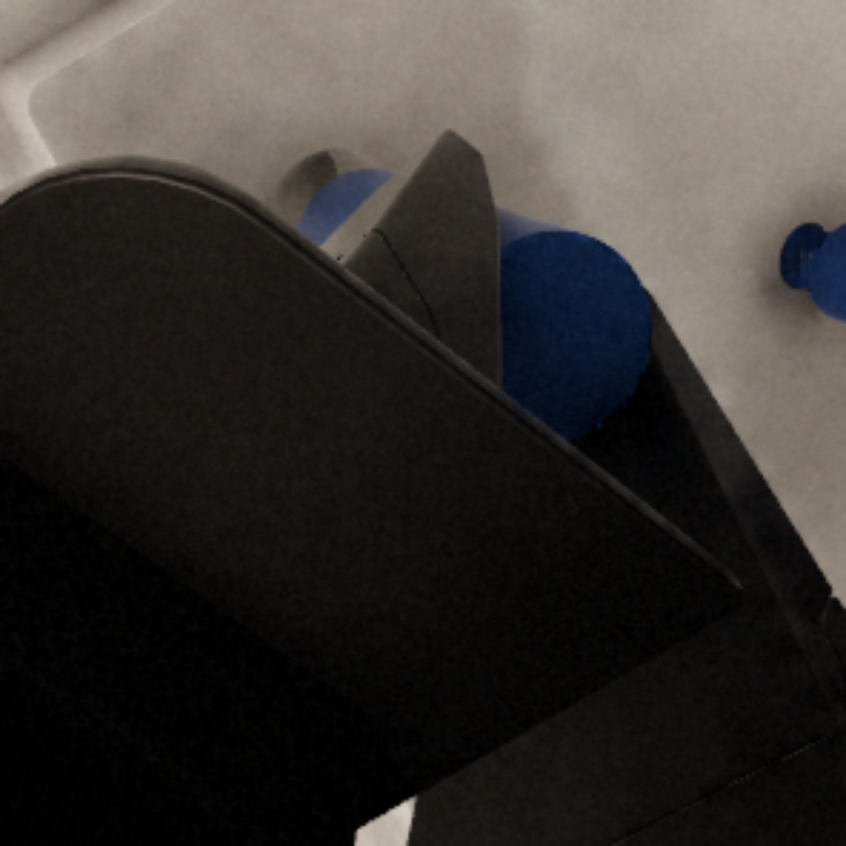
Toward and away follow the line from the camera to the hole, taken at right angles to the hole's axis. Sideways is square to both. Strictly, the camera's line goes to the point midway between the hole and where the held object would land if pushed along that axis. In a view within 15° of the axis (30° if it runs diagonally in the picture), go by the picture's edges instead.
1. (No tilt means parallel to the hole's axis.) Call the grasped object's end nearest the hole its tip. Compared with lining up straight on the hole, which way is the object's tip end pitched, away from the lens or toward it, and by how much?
Away from the lens, 15°
